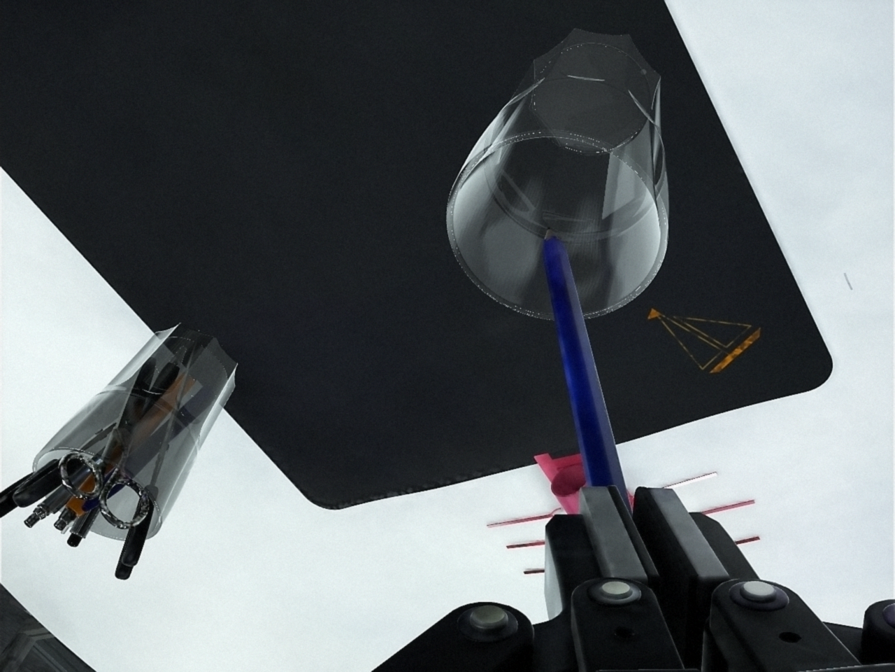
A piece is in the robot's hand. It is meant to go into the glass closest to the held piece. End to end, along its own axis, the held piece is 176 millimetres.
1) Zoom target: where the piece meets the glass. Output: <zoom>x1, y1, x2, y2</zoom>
<zoom>380, 0, 790, 410</zoom>
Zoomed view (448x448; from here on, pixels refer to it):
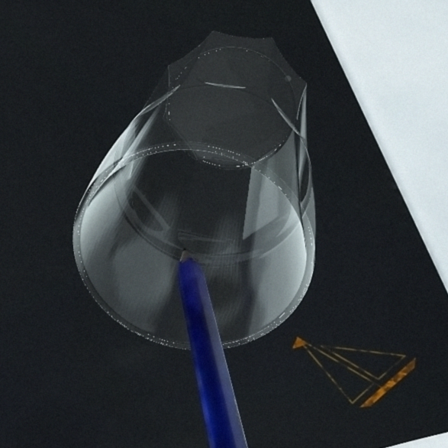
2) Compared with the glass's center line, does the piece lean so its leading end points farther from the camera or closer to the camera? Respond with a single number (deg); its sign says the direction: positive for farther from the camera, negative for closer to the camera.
12.3
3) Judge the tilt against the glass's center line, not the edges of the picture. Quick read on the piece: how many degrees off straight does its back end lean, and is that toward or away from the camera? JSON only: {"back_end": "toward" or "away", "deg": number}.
{"back_end": "toward", "deg": 12.3}
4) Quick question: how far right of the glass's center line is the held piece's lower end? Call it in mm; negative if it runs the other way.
-2.2
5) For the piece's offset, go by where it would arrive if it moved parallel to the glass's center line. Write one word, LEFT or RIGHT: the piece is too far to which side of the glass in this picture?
LEFT
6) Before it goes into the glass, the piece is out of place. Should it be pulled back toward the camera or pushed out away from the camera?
Pushed out
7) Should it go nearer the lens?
No
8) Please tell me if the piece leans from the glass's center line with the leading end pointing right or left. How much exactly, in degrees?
11.1° left
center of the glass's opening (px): (189, 255)
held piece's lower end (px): (184, 248)
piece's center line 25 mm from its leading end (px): (191, 282)
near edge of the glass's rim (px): (218, 154)
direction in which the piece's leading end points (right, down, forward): [0.01, -0.50, 0.87]
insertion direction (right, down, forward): [0.24, -0.62, 0.75]
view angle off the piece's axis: 23.4°
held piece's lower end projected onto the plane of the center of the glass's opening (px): (186, 241)
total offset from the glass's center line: 5.1 mm
